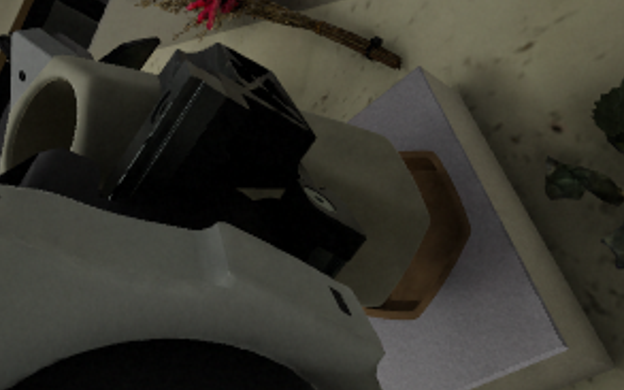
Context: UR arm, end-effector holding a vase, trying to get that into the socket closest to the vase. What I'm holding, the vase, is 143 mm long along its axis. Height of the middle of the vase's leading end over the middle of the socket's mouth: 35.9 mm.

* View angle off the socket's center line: 41°

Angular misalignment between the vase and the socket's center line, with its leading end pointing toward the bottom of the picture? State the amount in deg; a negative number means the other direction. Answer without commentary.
-5

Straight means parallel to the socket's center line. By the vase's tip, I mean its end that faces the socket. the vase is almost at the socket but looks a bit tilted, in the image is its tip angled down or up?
its tip is angled up.
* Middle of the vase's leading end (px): x=344, y=217
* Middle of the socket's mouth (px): x=385, y=230

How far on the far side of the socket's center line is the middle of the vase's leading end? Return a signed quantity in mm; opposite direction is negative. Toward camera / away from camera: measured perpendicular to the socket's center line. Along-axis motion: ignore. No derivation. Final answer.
-9

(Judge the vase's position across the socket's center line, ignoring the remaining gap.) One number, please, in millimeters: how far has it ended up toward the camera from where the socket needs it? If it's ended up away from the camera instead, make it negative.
+9 mm
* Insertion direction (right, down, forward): [0.77, 0.41, 0.49]
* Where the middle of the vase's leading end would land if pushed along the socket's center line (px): x=397, y=241
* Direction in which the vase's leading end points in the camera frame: [0.67, 0.29, 0.68]

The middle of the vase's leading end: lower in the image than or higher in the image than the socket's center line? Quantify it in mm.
Lower, 2 mm

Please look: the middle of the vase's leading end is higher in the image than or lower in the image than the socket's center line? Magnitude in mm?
Lower, 2 mm

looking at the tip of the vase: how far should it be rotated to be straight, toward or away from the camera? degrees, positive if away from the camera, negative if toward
-13°

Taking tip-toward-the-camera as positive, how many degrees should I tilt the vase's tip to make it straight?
13 degrees
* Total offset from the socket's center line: 9 mm
